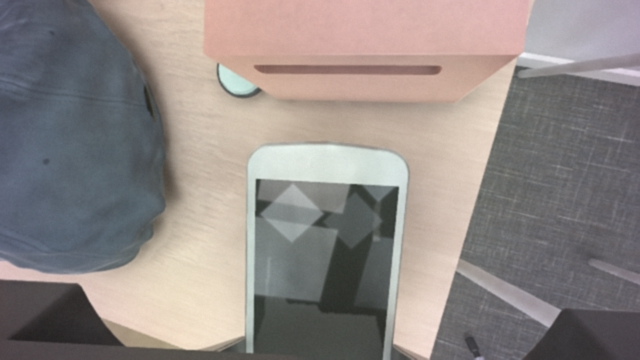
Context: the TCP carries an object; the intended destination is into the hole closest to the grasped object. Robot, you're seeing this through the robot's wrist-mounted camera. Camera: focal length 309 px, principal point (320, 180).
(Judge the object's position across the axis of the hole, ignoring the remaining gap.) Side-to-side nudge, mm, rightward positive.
4 mm
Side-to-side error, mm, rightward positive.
-4 mm
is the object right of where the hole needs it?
no
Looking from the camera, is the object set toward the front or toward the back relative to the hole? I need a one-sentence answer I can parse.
It is set toward the back.
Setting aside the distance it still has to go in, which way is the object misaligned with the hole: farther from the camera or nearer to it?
Farther
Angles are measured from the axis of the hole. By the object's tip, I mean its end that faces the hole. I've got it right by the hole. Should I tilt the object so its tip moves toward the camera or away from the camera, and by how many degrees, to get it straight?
Tip away from the camera, 6°
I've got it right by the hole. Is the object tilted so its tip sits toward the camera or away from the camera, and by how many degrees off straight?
Tip toward the camera, 6°
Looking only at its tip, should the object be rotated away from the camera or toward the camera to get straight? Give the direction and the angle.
Away from the camera, 6°
